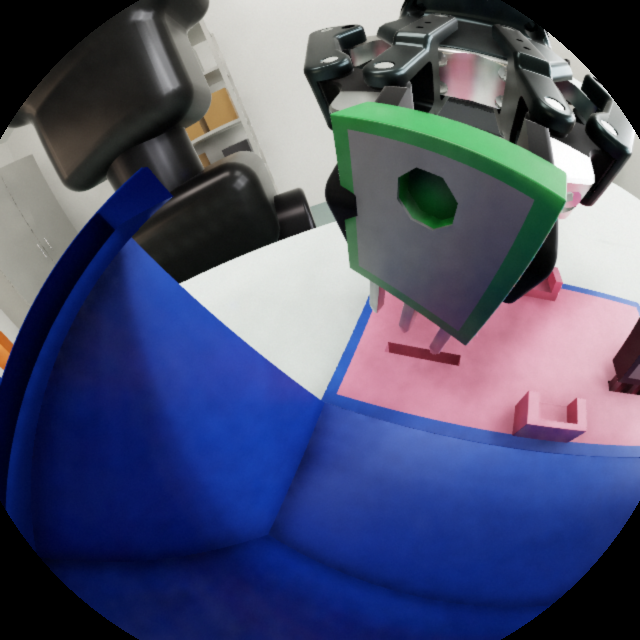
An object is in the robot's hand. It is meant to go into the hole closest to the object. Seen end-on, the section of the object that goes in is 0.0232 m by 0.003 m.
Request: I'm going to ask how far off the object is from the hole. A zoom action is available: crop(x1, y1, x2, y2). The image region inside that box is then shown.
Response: crop(260, 120, 630, 490)
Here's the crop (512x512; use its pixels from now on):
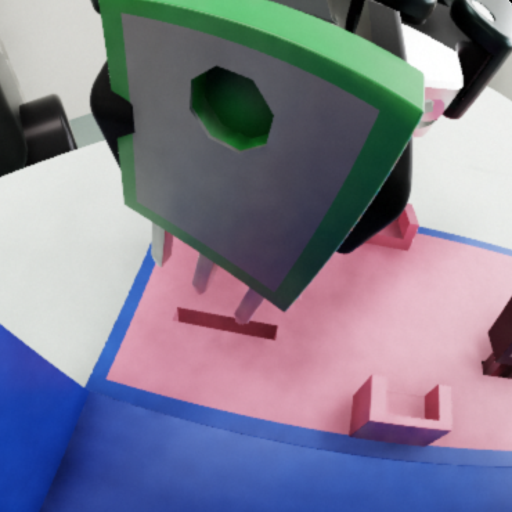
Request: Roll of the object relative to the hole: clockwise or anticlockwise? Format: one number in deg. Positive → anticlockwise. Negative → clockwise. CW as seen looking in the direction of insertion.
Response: -21
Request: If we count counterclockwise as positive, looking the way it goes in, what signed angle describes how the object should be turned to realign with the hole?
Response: 21°
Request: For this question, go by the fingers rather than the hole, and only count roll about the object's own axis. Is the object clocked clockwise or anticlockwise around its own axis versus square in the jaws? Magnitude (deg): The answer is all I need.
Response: 15 degrees clockwise
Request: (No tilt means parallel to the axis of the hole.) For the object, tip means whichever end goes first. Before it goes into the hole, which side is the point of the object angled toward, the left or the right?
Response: It's angled toward the left.
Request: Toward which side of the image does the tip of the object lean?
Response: Left
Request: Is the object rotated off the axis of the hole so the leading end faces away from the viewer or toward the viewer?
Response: away
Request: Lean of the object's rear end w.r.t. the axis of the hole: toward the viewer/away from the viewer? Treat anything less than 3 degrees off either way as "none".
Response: toward
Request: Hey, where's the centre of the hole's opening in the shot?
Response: (225, 323)
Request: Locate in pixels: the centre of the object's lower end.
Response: (199, 292)
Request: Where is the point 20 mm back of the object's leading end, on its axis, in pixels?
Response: (216, 235)
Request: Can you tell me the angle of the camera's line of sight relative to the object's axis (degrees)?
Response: 27
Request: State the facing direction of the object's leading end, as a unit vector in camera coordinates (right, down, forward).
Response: [0.16, 0.47, 0.87]
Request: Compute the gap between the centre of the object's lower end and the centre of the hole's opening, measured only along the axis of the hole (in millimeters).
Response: 13.1
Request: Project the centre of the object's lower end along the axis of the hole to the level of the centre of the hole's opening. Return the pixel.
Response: (200, 327)
